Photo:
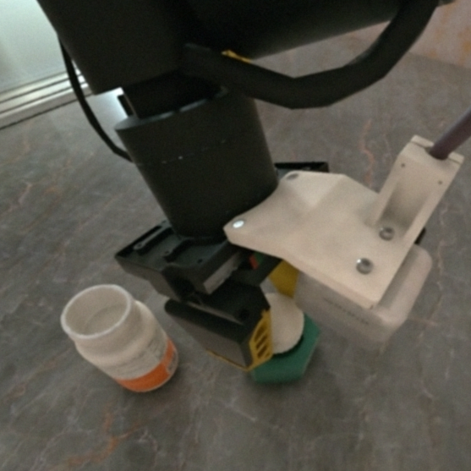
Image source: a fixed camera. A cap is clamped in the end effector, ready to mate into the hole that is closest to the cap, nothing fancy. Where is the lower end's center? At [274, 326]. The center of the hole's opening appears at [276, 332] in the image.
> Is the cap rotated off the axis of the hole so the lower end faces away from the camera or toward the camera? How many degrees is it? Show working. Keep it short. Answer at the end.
If it were straight, the cap would be seen about 29° from end-on
It's seen about 27° from end-on
Its rear end leans 29 - 27 = 2° toward the camera, so its lower end points away from the camera
=> away, 2 deg
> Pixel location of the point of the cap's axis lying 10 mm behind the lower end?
[274, 320]
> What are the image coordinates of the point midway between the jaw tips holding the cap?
[281, 330]
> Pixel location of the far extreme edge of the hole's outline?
[275, 308]
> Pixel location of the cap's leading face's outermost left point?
[245, 327]
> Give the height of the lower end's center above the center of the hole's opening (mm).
6.8 mm
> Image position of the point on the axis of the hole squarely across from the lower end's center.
[276, 328]
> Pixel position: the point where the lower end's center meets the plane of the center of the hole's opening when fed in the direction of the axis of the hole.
[274, 331]
